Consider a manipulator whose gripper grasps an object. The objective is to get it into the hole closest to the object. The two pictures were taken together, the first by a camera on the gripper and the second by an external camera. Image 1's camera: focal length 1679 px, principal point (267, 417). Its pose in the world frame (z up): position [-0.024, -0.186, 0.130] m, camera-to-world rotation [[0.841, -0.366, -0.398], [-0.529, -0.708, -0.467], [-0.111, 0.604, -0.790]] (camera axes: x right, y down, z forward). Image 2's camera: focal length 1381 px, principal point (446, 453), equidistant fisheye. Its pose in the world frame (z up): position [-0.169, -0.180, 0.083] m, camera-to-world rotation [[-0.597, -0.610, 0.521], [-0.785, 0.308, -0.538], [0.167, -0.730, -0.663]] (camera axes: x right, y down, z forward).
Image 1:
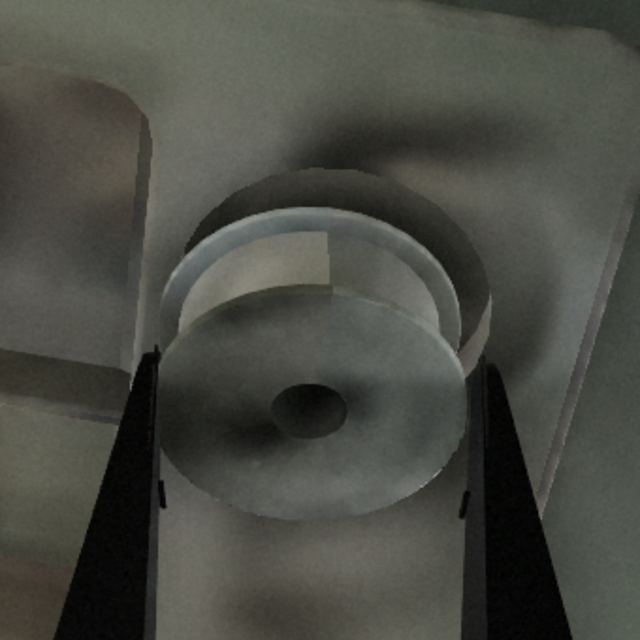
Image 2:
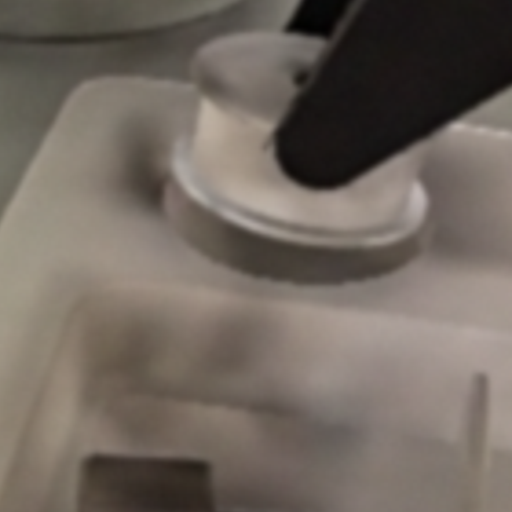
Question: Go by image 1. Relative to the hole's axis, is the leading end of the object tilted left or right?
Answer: left
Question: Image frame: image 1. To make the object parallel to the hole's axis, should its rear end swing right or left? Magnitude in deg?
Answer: 6.0° left
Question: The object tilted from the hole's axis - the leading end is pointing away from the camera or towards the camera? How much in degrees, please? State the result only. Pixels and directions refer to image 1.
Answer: 5.9° towards
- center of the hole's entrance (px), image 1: (331, 308)
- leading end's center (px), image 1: (308, 326)
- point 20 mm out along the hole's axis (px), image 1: (310, 451)
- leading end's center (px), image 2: (299, 182)
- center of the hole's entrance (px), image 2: (299, 205)
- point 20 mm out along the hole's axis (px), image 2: (323, 27)
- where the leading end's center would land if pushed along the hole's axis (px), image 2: (295, 213)
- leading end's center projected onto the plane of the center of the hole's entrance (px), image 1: (312, 303)
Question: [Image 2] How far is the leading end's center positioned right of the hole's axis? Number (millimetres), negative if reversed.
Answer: 0
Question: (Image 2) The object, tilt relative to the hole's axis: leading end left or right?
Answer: left
